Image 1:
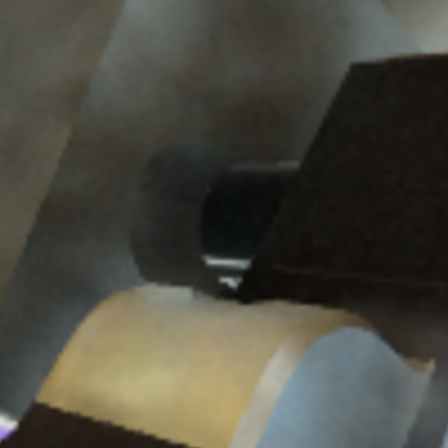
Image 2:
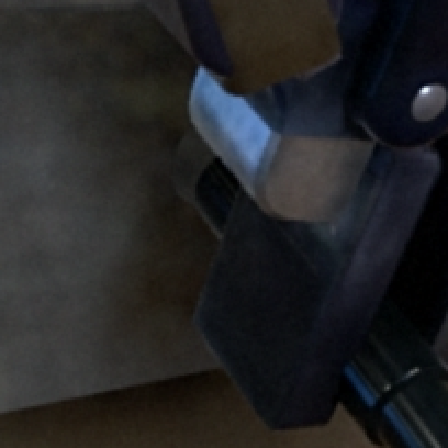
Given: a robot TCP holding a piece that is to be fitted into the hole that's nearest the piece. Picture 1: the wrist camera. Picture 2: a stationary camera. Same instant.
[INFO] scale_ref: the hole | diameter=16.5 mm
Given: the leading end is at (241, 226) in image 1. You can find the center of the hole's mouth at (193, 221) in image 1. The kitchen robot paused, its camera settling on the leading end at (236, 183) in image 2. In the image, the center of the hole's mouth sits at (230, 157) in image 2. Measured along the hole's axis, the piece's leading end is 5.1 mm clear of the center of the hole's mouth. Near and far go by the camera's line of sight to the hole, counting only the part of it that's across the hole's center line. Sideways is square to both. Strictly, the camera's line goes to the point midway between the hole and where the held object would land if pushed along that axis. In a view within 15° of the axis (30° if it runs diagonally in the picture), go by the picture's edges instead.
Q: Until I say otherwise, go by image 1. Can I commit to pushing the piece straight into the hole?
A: Yes. It's lined up and straight, so slide it straight in.
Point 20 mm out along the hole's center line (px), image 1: (357, 229)
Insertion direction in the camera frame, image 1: [-0.81, -0.03, 0.58]
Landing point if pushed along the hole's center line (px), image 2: (219, 161)
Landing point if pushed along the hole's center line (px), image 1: (204, 224)
